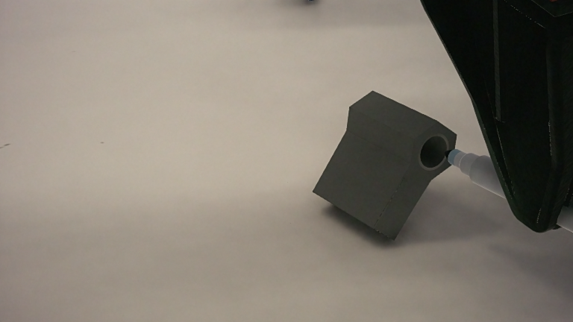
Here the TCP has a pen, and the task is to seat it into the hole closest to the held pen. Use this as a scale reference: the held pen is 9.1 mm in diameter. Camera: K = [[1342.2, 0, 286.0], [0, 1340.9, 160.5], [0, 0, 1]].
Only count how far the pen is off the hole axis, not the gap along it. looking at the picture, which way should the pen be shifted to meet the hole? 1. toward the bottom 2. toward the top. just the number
1

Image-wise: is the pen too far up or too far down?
Too far up

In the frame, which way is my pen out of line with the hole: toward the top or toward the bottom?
top

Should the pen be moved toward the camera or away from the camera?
away from the camera
